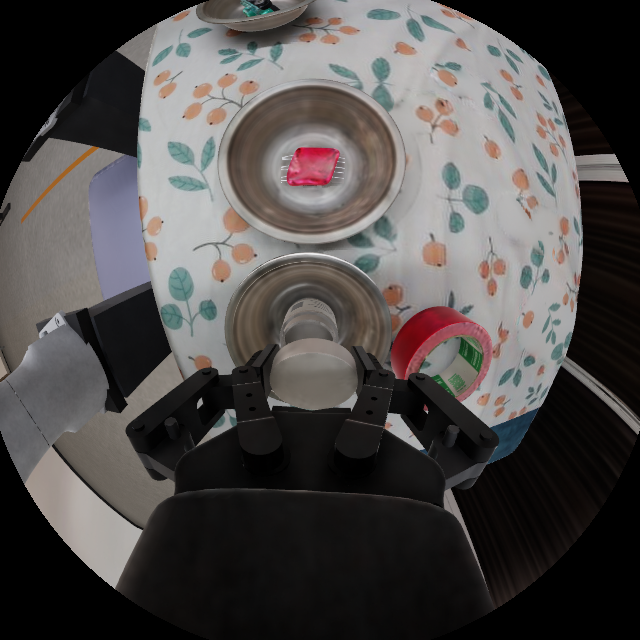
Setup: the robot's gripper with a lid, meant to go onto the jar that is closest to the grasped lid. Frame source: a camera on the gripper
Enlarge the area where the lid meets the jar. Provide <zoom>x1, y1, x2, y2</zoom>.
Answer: <zoom>220, 260, 380, 420</zoom>
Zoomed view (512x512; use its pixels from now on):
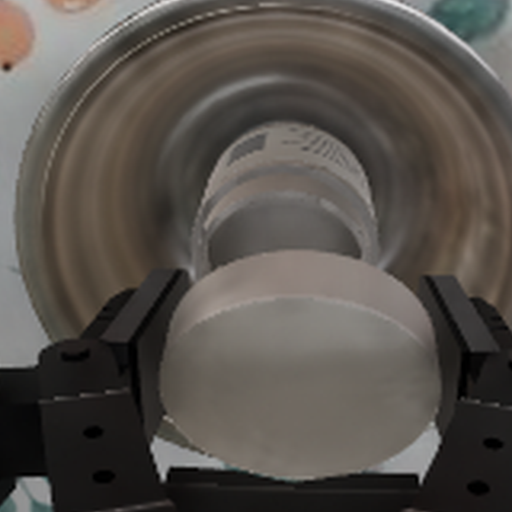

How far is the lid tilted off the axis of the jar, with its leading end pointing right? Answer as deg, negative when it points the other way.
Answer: 0.4

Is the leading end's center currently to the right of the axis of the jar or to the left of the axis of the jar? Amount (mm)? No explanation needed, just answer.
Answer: 4.5 mm right

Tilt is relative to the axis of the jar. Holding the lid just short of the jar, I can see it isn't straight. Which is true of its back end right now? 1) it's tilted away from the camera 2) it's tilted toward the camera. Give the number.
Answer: 1

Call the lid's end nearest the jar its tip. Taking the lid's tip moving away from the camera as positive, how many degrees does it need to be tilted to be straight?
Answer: 12.9°

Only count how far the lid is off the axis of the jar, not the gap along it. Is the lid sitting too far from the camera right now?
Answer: No

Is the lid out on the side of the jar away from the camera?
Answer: No

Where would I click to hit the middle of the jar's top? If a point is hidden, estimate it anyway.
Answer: (283, 273)

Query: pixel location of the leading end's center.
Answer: (301, 353)

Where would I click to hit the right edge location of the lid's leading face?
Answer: (433, 358)

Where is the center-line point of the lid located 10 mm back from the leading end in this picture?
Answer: (299, 393)

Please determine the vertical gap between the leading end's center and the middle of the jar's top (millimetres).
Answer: 39.1

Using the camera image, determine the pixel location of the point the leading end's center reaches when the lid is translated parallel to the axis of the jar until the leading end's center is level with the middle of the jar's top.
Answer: (302, 262)
